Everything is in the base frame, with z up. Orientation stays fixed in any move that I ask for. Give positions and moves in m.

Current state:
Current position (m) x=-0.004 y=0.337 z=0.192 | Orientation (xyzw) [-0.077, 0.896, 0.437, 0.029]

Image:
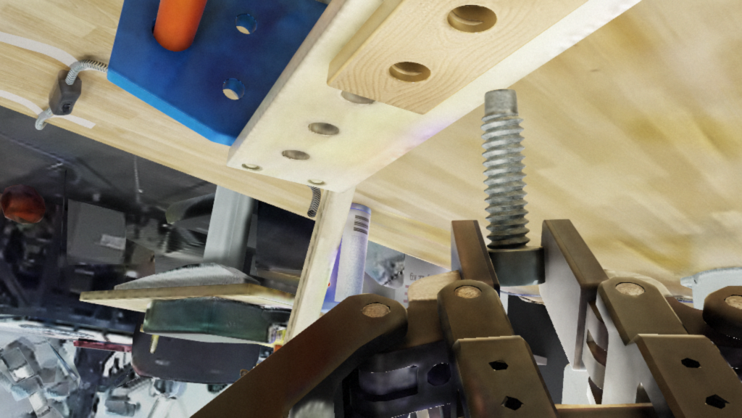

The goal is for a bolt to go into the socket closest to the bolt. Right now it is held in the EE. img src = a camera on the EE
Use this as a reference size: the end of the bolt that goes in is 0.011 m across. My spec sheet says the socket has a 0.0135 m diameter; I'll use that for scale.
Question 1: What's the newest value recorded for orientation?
[-0.077, 0.896, 0.437, 0.029]
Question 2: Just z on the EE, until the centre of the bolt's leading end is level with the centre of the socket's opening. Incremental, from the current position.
x=0.000 y=0.000 z=-0.021
